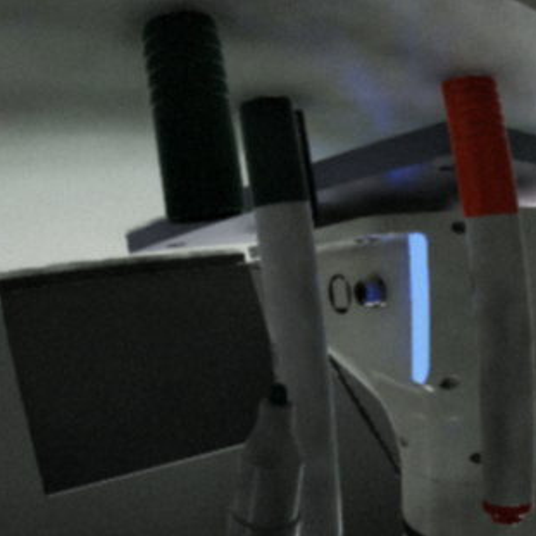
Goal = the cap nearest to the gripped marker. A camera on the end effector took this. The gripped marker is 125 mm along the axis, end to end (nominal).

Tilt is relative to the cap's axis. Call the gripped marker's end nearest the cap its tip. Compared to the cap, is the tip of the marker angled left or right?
Right.
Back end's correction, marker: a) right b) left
a
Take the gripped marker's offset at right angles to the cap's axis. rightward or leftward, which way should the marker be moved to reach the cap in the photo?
leftward
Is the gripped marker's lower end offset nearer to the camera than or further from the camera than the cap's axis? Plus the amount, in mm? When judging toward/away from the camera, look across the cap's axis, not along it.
Unclear from this view: probably between 1 mm nearer and 11 mm further. I'd look again from closer, or from another side.
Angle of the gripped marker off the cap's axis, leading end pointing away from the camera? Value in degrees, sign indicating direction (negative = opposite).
-11
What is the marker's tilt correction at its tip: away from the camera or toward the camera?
The tip needs 11° away from the camera.
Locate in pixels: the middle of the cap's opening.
(206, 216)
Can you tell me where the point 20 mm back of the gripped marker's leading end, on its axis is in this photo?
(270, 471)
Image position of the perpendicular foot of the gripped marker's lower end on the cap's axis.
(232, 391)
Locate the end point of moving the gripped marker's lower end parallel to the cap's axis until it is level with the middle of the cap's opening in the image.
(255, 210)
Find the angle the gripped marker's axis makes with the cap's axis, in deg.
15 degrees
